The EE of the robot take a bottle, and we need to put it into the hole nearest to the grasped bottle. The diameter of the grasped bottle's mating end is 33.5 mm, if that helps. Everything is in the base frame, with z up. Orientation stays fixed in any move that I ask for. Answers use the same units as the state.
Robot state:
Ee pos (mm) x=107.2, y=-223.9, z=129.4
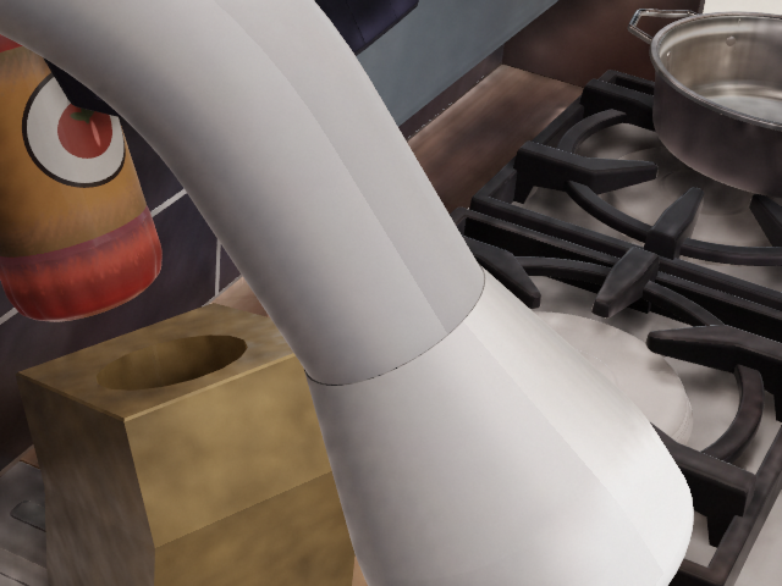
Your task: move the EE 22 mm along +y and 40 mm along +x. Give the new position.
x=147.2, y=-201.9, z=129.4
